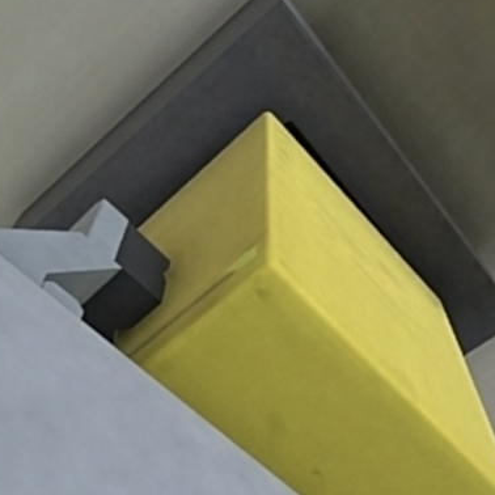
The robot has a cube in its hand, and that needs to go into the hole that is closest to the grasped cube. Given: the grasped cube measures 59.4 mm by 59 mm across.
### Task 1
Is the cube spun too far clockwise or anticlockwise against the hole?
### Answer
anticlockwise
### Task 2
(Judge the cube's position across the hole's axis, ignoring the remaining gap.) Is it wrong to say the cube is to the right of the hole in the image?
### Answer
Yes
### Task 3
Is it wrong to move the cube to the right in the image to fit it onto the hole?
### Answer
No
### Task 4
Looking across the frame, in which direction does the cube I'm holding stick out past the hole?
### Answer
To the left.
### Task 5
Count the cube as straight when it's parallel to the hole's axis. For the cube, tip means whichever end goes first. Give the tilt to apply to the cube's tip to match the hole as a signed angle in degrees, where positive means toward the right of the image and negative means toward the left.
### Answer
-2°
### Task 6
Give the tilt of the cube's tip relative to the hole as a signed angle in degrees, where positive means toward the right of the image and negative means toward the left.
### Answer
+2°
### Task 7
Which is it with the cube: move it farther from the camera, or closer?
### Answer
Move it farther from the camera, 5.4 mm.
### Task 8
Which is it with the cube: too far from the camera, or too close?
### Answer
Too close to the camera, 5.4 mm.
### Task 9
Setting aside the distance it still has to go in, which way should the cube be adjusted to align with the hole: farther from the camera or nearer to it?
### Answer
Farther
